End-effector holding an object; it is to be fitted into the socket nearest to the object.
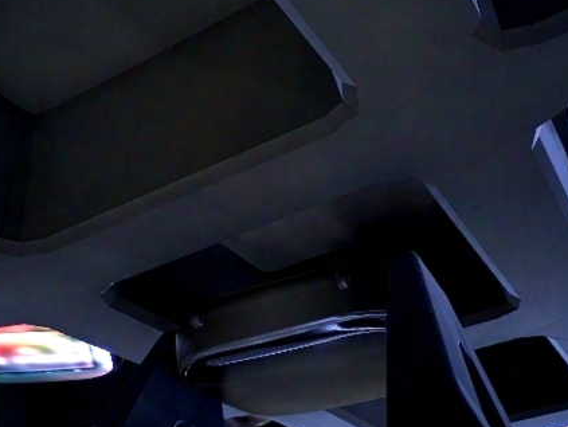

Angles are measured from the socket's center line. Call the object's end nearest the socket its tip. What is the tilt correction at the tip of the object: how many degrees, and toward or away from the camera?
4° away from the camera

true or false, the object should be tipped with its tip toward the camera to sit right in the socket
false

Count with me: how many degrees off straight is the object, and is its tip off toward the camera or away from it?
4 degrees, toward the camera.

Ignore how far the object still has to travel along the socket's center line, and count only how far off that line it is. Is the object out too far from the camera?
No

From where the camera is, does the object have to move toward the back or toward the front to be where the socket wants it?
back

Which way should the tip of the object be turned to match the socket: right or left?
Right

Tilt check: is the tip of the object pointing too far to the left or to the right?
left

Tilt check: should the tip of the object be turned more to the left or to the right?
right

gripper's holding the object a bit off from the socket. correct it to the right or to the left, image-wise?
to the right

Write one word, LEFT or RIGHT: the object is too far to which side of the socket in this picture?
LEFT

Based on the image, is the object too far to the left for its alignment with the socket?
Yes
